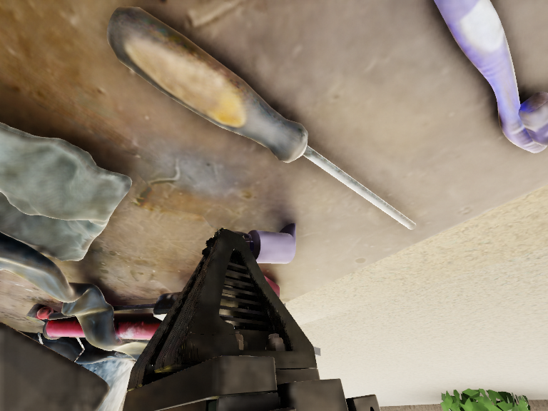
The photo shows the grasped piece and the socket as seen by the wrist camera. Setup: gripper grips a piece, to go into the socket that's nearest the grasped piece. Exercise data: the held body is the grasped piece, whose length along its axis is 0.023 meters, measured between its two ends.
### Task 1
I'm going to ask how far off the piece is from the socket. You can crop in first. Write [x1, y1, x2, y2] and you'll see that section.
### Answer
[200, 180, 300, 280]
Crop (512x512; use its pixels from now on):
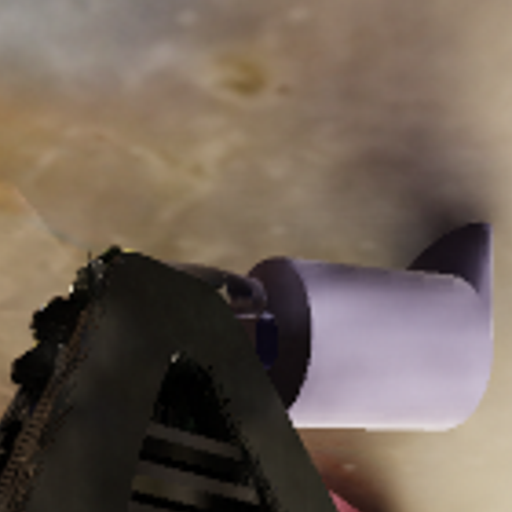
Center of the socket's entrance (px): [266, 340]
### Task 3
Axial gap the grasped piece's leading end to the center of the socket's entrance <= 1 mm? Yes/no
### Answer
Yes
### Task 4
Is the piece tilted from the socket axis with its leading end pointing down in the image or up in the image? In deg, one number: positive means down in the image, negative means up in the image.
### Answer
0
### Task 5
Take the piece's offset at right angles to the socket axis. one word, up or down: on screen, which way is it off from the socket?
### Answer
up
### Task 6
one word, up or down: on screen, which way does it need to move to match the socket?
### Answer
down
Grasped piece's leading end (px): [260, 297]
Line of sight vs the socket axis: 59°
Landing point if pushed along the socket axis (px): [264, 298]
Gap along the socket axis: 1 mm
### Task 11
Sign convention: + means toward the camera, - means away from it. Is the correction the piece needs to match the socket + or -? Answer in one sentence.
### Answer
The correction is +.
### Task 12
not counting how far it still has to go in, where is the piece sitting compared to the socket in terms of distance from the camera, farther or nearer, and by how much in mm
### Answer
farther, 1 mm
